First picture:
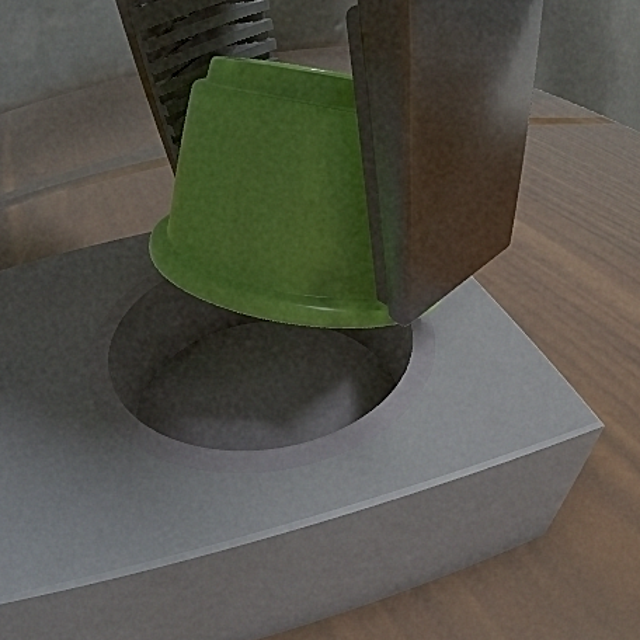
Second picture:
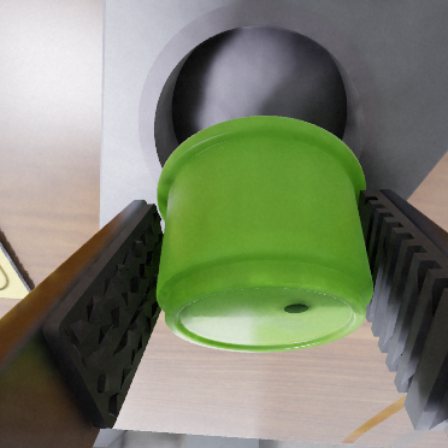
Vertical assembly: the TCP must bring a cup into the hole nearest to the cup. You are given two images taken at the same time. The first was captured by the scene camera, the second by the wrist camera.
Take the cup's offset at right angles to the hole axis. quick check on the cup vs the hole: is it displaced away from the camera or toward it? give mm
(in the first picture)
away from the camera, 6 mm
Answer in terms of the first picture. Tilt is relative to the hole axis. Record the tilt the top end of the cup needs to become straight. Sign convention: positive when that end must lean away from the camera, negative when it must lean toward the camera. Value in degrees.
-9.5°
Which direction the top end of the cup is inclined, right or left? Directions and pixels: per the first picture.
It is inclined to the right.
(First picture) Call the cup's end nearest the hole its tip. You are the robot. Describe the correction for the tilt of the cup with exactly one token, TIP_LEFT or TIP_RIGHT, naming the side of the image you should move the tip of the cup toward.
TIP_RIGHT
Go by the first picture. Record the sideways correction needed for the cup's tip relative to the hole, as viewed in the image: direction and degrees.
Right, 11.3°
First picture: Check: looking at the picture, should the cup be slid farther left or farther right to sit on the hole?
Farther left
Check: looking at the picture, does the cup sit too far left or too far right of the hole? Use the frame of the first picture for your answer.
Too far right
